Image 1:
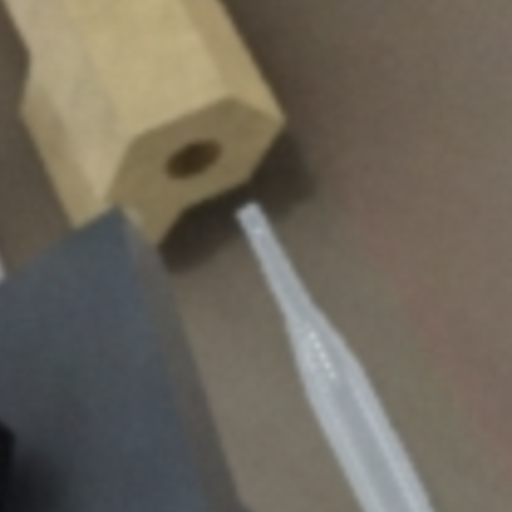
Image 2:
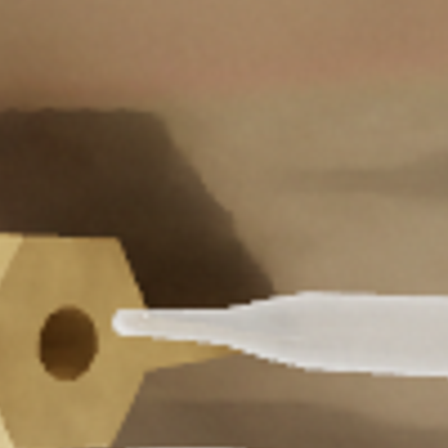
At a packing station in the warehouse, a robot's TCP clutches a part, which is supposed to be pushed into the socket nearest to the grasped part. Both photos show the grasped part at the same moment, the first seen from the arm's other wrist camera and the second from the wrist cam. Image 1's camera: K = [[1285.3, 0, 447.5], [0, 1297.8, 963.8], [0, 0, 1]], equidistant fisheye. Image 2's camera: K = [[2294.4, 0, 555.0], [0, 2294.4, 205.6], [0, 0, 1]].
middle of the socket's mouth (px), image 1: [193, 159]
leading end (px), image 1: [247, 211]
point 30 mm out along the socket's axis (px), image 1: [288, 350]
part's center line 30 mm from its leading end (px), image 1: [349, 413]
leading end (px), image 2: [123, 321]
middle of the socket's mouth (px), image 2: [68, 343]
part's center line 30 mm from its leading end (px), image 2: [345, 332]
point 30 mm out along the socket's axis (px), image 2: [274, 359]
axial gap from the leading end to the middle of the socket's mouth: 10 mm
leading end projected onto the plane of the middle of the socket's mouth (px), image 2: [56, 317]
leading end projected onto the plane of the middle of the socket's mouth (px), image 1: [216, 150]
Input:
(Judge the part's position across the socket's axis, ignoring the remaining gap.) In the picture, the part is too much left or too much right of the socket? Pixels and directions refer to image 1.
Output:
Too much right
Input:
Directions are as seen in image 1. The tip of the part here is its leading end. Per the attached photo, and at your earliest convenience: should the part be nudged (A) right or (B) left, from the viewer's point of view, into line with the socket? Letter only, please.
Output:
B
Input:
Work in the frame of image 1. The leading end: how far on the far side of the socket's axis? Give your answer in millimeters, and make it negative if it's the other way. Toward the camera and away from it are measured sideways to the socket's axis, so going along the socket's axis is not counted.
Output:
0
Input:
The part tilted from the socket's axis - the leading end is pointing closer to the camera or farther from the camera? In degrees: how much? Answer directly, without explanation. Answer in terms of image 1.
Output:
closer, 1°
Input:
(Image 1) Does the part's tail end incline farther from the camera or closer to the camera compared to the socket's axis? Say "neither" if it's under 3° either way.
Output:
neither
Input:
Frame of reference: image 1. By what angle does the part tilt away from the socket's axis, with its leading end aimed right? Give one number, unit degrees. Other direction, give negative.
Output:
0
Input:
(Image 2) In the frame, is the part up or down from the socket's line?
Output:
It's up from the line in the frame.
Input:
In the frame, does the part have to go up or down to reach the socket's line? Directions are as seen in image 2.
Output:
It has to go down in the frame.
